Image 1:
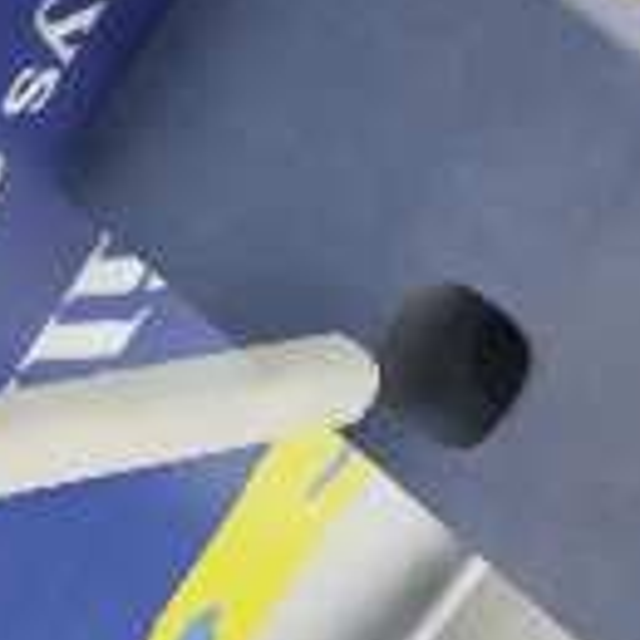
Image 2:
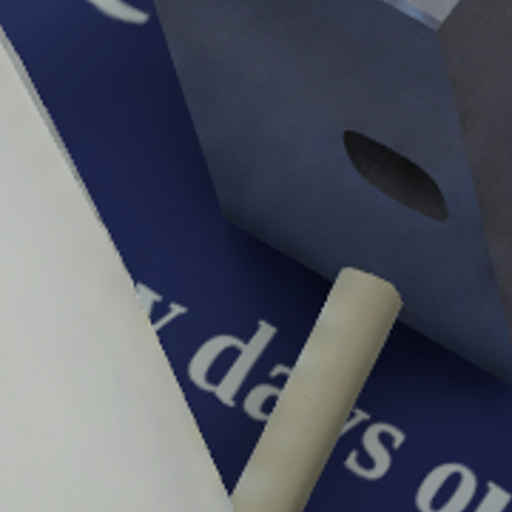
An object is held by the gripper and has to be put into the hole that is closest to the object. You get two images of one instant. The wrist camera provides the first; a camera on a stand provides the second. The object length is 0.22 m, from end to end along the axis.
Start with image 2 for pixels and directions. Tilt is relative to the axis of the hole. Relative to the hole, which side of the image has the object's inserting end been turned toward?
Left
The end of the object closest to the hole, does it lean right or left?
It leans left.
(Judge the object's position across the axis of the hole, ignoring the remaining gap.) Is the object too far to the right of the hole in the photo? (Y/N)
Y
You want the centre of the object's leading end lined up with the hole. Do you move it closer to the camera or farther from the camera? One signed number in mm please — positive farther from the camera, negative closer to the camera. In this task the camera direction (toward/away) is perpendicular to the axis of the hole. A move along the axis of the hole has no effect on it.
-2
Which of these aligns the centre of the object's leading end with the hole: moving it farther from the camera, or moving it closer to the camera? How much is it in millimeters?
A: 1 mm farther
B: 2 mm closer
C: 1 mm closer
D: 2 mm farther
B
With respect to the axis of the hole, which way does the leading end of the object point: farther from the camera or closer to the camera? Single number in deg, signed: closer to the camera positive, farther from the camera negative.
1
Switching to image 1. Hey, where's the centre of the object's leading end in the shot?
(343, 378)
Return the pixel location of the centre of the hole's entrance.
(450, 365)
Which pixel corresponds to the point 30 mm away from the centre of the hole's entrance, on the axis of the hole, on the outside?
(249, 381)
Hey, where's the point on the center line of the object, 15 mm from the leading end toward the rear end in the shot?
(206, 404)
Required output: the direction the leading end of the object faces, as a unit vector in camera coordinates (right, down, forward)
[0.67, -0.14, 0.73]
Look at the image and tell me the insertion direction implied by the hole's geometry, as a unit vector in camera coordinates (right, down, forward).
[0.54, -0.08, 0.84]
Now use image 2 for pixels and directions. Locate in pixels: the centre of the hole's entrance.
(395, 176)
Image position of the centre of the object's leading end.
(373, 284)
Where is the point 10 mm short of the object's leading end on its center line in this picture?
(320, 392)
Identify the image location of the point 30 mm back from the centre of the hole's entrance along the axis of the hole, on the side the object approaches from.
(178, 465)
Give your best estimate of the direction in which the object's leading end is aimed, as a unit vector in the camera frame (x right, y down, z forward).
[0.41, -0.83, 0.37]
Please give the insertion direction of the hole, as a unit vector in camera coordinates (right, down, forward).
[0.56, -0.73, 0.39]
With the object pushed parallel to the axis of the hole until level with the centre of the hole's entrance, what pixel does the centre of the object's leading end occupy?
(429, 209)
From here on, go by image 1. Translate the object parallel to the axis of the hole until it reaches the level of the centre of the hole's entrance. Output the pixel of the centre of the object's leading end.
(393, 373)
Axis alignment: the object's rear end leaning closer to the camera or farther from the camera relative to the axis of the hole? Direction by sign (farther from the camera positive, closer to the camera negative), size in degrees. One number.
10
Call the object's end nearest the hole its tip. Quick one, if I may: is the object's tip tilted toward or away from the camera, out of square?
Toward
